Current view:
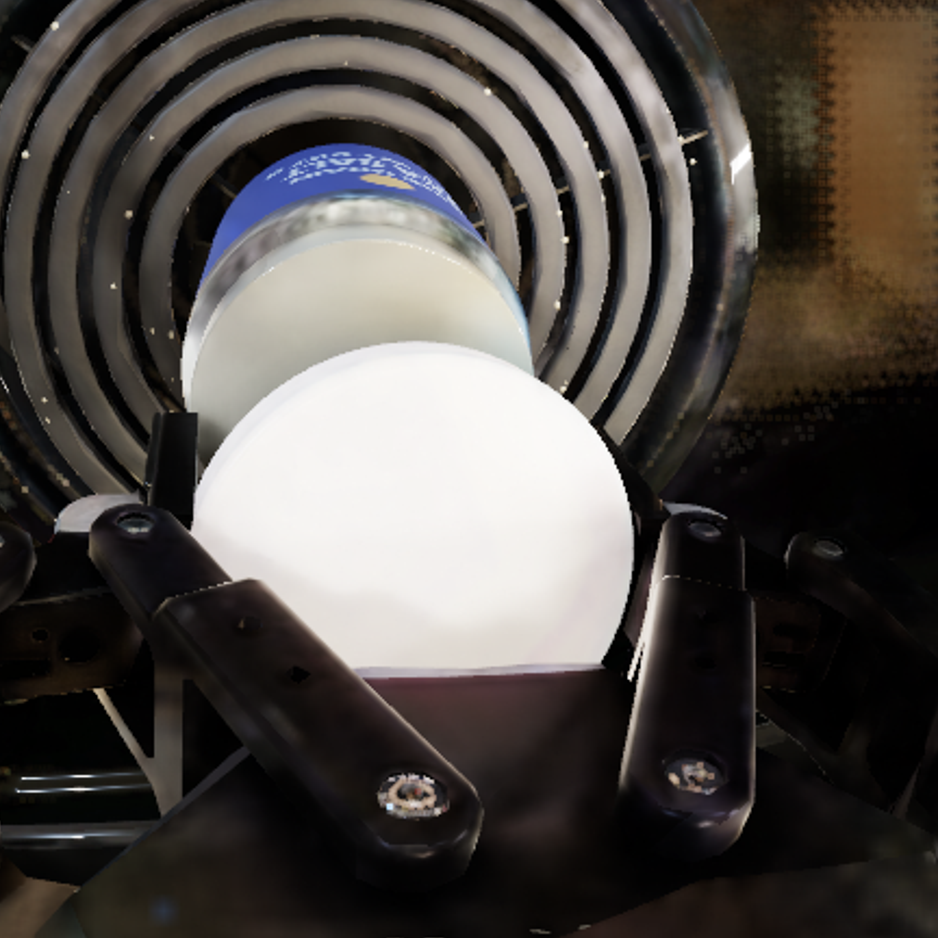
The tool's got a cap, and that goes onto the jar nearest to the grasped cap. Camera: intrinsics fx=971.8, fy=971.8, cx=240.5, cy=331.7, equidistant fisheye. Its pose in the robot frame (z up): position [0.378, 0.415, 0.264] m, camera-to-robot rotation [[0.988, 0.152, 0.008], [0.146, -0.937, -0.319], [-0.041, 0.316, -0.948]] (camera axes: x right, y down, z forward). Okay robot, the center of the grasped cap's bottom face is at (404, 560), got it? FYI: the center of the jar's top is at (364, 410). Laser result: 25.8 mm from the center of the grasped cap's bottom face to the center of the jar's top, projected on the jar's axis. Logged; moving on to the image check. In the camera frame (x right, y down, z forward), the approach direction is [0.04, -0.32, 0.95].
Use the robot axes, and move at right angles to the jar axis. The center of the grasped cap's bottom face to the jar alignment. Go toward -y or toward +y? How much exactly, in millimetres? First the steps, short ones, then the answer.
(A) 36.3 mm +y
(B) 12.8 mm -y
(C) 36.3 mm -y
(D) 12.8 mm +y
Move to the right ≈ -1.4 mm, along [0.93, 0.37, 0.00]
Move away from the viewer ≈ -14.3 mm, along [0.37, -0.93, 0.00]
y: -1.4 × 0.37 + -14.3 × -0.93 = 12.8 mm
=> D

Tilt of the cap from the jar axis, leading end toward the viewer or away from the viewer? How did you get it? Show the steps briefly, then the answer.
If it were straight, the cap would be seen about 33° from end-on
It's seen about 22° from end-on
Its back end leans 33 - 22 = 11° toward the viewer, so its leading end points away from the viewer
=> away

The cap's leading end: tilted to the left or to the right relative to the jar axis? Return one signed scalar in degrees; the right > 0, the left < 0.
-8

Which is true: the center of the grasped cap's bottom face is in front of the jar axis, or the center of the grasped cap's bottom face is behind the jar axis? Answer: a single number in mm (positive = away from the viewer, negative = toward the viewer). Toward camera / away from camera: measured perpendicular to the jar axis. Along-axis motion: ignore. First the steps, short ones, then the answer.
Leading end at (404, 560), jar at (364, 410)
Gap along the axis ≈ 25.8 mm
Pushed straight on, it lands at (387, 482)
Its miss has a component of 75.6 px away from the viewer
Scale that way ≈ 5.29 px/mm
Offset = 75.6 / 5.29 = 14.3 mm
=> +14.3

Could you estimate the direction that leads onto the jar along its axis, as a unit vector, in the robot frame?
[0.00, 0.00, -1.00]

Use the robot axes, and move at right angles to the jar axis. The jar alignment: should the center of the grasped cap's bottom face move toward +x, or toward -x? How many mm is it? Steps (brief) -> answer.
Move to the right ≈ -1.4 mm, along [0.93, 0.37, 0.00]
Move away from the viewer ≈ -14.3 mm, along [0.37, -0.93, 0.00]
x: -1.4 × 0.93 + -14.3 × 0.37 = -6.6 mm
=> 6.6 mm -x

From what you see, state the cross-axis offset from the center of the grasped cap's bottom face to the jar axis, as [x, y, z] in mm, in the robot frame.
[-6.7, 12.7, 0.0]

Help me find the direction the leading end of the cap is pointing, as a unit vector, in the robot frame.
[-0.05, -0.24, -0.97]
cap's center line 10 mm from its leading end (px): (418, 583)
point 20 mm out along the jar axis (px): (374, 462)
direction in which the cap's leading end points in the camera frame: [-0.04, -0.09, 0.99]
